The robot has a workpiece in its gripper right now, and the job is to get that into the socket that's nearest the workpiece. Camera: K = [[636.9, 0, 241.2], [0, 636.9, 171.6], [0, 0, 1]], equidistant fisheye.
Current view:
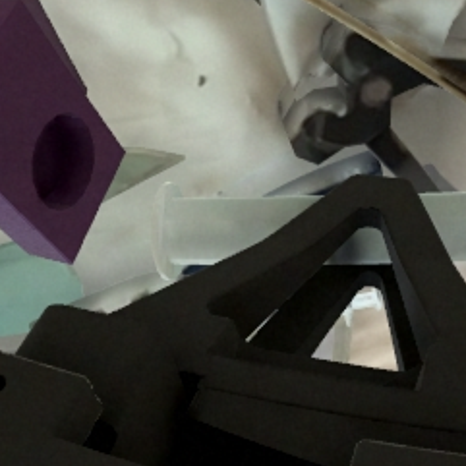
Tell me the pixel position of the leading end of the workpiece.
(166, 231)

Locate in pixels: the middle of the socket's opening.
(64, 161)

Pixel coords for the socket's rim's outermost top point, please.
(73, 113)

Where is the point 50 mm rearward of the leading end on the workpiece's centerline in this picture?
(375, 228)

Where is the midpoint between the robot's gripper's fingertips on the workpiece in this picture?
(382, 206)

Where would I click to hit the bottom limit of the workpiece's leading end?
(167, 280)

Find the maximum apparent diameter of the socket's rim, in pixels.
97 px

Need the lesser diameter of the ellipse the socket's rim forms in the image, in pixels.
61 px

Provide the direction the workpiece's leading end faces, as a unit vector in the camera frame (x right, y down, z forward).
[-0.98, 0.03, 0.21]

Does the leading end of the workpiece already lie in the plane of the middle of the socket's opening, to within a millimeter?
No

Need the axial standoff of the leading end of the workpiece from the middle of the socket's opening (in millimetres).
28 mm

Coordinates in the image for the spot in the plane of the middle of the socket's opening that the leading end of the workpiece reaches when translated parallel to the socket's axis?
(76, 214)

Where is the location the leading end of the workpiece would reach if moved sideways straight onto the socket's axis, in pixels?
(157, 174)

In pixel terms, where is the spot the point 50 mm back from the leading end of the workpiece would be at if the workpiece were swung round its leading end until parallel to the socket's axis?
(368, 265)

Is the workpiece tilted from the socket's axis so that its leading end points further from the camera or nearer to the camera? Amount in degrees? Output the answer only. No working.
Nearer, 10.8 degrees

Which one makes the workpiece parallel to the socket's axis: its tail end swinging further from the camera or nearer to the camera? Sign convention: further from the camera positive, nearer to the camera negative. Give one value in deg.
-10.8

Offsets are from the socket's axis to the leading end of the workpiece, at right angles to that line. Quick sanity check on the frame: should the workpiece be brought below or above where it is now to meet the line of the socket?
Above

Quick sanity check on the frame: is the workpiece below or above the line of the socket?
Below

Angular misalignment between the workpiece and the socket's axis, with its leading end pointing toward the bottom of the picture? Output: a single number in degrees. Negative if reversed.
9.4

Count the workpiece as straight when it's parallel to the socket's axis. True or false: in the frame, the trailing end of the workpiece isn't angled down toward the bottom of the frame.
True

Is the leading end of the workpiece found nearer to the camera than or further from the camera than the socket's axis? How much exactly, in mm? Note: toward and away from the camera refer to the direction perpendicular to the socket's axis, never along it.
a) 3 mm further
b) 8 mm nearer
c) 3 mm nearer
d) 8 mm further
d

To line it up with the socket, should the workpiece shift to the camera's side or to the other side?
the camera's side
